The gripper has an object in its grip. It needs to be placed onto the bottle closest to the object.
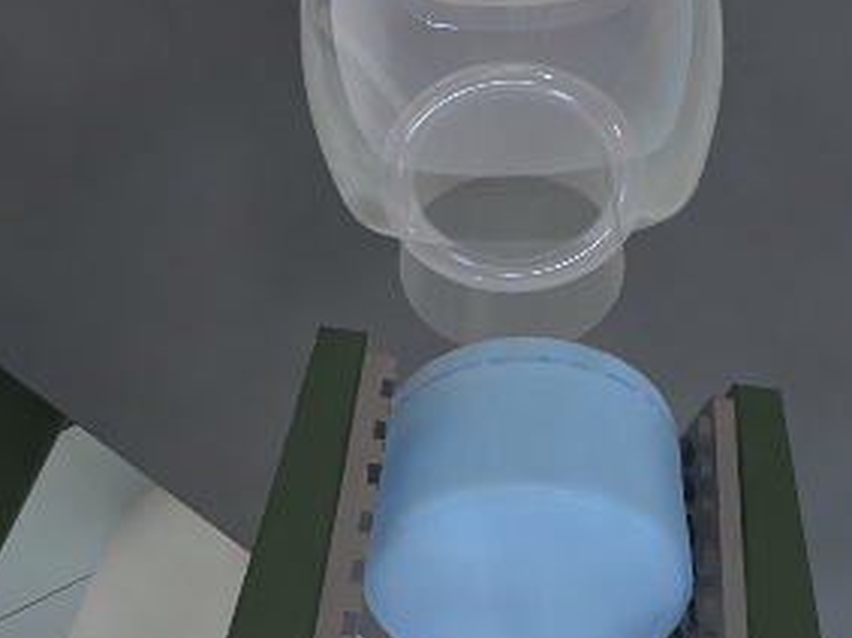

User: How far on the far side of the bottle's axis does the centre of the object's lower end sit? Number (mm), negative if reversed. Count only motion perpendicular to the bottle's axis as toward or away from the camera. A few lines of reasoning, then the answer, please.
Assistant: Leading end at (528, 442), bottle at (512, 187)
Gap along the axis ≈ 30.3 mm
Pushed straight on, it lands at (526, 272)
Its miss has a component of 84.5 px to the far side
Scale that way ≈ 6.4 px/mm
Offset = 84.5 / 6.4 = 13.2 mm
So: 13.2

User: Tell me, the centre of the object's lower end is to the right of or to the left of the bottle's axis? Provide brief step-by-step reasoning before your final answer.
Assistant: Leading end at (528, 442), bottle at (512, 187)
Gap along the axis ≈ 30.3 mm
Pushed straight on, it lands at (526, 272)
Its miss has a component of 13.5 px right
Scale that way ≈ 7.78 px/mm
Offset = 13.5 / 7.78 = 1.7 mm
So: Right

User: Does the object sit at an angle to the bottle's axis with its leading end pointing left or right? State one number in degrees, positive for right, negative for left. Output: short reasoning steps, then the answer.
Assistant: Leading end at (528, 442)
10 mm back along its center line: (527, 520)
If it were straight, that would be at (529, 517)
The difference has a component of 2.3 px left
At about 10.09 px/mm, that's 2.3 / 10.09 = 0.2 mm
Its tail end leans asin(0.2 / 10) = 1° that way, so its leading end points right
So: 1

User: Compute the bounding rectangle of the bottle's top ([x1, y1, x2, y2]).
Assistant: [377, 65, 647, 293]

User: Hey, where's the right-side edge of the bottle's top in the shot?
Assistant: (648, 187)

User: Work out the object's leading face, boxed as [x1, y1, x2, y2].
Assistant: [381, 335, 676, 533]

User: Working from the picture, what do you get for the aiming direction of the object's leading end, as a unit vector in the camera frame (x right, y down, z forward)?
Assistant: [0.03, -0.60, 0.80]
